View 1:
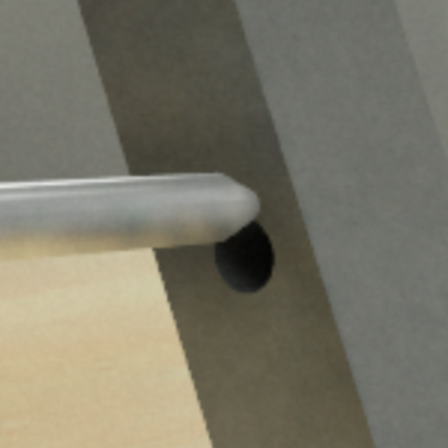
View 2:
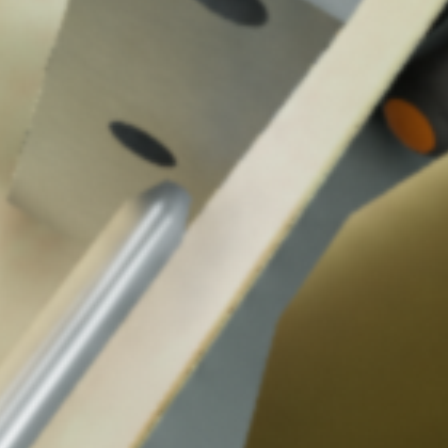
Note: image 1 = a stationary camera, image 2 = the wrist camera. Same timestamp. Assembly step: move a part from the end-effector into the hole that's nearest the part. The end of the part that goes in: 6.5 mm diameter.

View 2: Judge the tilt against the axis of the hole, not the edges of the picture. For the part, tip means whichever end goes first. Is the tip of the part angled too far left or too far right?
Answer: Too far right
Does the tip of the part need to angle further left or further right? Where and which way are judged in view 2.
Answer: Further left
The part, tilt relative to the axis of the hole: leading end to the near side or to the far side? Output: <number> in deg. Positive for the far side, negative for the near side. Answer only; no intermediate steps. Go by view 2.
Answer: 5
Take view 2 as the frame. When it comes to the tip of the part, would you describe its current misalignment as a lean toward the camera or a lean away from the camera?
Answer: Away
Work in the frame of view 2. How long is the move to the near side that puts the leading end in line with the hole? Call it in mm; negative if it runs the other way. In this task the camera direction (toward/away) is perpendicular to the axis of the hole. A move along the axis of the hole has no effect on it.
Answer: -4
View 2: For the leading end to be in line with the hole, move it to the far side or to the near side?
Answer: far side
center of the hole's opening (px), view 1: [243, 255]
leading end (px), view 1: [247, 205]
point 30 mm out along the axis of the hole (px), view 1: [5, 302]
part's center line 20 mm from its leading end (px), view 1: [76, 216]
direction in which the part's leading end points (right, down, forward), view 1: [0.68, -0.03, 0.73]
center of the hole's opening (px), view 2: [142, 144]
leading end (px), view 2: [177, 190]
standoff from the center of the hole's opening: 3 mm
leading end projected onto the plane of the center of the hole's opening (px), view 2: [195, 162]
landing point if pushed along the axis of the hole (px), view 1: [270, 201]
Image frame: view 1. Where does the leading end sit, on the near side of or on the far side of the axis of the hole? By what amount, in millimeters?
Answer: near side, 4 mm
